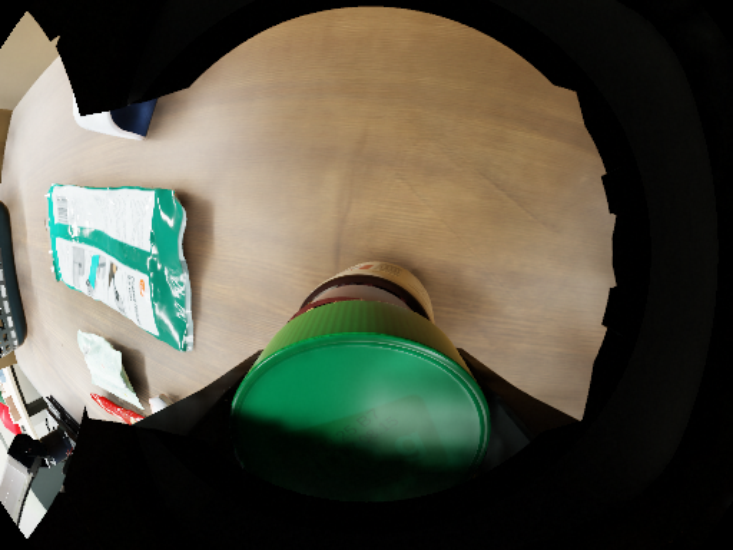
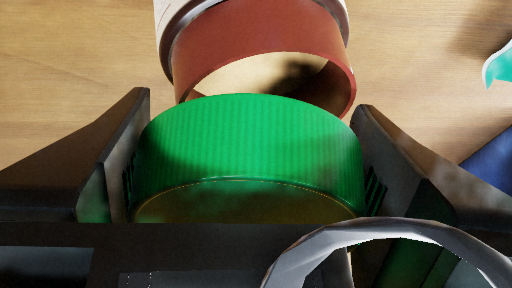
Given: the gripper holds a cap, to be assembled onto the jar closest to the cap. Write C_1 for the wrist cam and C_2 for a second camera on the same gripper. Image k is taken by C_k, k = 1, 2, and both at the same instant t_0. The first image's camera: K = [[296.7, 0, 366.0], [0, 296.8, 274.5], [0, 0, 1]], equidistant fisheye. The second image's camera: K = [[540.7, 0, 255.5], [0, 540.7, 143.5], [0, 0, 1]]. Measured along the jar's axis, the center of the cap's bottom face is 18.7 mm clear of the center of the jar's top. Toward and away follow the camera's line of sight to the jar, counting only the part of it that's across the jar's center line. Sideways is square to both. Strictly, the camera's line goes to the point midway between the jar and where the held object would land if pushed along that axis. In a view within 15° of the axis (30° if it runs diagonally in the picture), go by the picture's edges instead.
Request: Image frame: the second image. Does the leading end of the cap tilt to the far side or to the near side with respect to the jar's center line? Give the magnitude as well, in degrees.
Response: Far side, 3°
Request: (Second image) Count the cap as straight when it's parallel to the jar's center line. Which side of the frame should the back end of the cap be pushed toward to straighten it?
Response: Right
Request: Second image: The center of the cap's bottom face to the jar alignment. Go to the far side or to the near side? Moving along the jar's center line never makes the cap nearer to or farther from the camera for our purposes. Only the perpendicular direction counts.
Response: Far side
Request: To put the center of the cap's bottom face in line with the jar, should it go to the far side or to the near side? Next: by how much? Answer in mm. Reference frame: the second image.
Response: Far side, 1.8 mm
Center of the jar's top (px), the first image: [347, 373]
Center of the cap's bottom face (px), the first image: [360, 403]
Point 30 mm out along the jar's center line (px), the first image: [322, 419]
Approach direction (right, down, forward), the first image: [0.18, -0.16, 0.97]
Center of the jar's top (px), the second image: [267, 108]
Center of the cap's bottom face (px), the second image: [249, 160]
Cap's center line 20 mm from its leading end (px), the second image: [247, 220]
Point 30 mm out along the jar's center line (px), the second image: [284, 190]
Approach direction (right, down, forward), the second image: [-0.16, -0.85, 0.50]
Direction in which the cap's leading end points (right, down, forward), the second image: [0.03, -0.84, 0.54]
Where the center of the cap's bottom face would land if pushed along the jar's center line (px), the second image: [240, 110]
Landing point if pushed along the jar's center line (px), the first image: [371, 375]
